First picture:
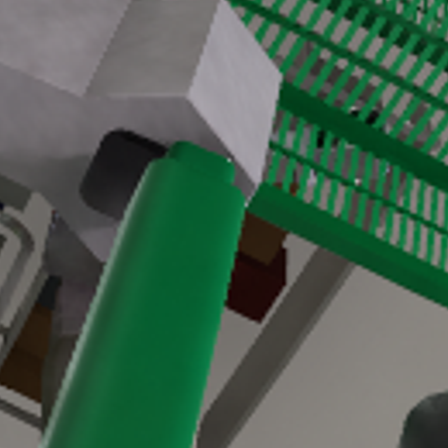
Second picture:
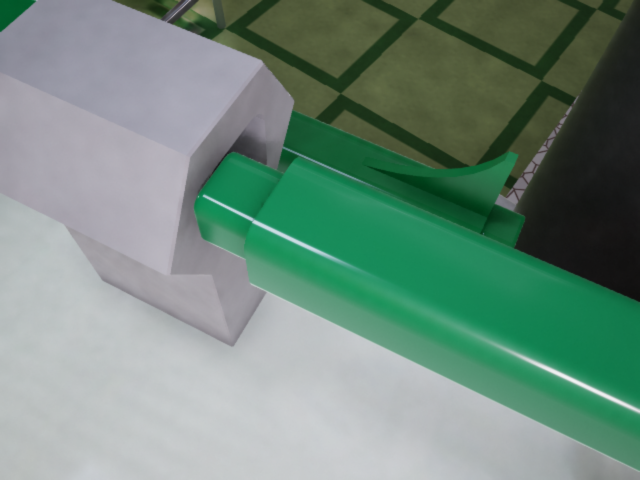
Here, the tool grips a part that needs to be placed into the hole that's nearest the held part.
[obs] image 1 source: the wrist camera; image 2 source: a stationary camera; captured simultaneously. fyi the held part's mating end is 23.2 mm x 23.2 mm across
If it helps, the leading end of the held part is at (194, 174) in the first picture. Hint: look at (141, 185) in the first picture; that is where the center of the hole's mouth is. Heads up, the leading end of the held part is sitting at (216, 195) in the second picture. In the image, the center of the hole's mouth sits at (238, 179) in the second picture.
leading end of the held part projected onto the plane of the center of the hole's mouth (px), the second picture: (207, 190)
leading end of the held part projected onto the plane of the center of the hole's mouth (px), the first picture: (196, 168)
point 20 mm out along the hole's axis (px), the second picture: (315, 214)
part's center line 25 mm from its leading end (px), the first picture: (175, 241)
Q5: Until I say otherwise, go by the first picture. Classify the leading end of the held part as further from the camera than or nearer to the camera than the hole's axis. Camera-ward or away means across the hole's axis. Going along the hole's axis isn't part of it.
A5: nearer
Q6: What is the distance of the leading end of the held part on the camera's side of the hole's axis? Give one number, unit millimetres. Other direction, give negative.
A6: 10
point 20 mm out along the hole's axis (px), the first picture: (122, 236)
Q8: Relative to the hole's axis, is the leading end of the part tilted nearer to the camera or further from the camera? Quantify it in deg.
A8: 0 degrees
